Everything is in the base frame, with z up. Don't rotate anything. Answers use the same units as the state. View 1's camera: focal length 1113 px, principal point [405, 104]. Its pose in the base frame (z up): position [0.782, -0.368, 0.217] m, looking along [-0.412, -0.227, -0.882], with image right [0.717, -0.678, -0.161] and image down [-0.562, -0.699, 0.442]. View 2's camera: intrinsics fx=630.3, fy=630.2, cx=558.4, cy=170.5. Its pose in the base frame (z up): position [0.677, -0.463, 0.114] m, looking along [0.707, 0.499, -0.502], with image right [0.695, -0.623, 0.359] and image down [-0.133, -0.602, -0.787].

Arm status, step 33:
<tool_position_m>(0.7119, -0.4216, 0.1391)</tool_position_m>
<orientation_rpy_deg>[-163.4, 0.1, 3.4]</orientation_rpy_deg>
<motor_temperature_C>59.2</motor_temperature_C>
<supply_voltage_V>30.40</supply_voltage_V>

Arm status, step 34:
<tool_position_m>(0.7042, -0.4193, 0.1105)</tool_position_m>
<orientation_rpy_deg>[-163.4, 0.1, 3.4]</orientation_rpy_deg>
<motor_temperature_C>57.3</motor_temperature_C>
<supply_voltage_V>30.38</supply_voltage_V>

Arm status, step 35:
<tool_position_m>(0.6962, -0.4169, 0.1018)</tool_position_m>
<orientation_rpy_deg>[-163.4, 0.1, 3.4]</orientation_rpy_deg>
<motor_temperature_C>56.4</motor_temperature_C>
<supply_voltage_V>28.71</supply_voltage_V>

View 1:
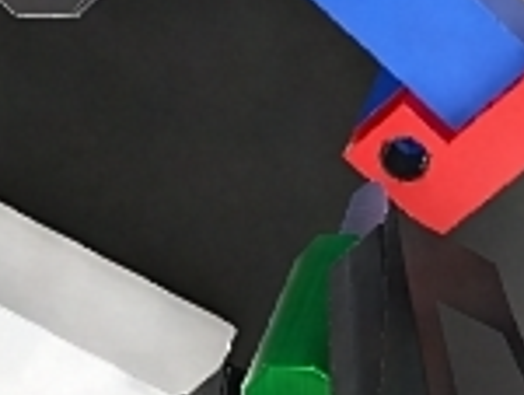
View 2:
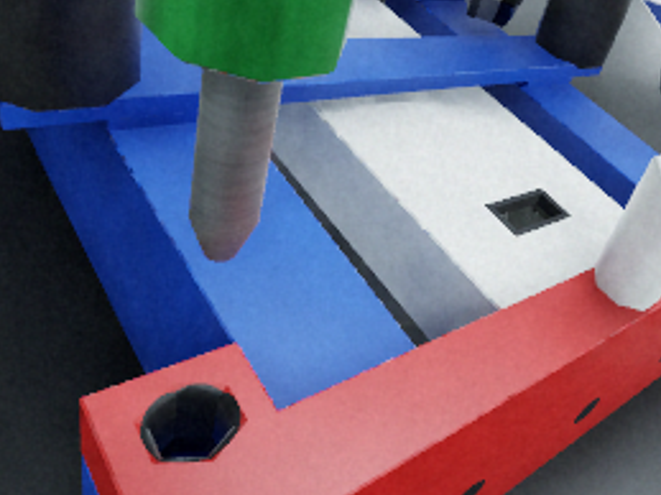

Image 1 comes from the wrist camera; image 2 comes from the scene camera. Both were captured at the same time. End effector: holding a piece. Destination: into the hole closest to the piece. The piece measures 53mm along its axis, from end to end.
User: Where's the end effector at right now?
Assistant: (0.6962, -0.4169, 0.1018)
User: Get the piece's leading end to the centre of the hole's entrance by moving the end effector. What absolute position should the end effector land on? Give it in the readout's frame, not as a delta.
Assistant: (0.6934, -0.4219, 0.0823)
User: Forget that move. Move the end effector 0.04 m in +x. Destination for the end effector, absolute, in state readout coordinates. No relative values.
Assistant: (0.7362, -0.4169, 0.1018)
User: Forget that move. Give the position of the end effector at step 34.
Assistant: (0.7042, -0.4193, 0.1105)
